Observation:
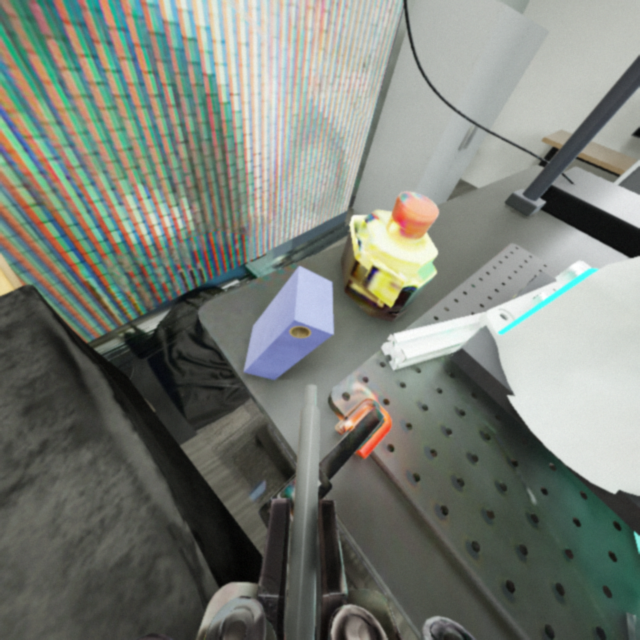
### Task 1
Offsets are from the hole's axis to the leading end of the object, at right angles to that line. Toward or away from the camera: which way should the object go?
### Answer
Away from the camera
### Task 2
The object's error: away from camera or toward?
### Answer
Toward the camera.
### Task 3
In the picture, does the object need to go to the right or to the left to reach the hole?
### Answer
It needs to go to the left.
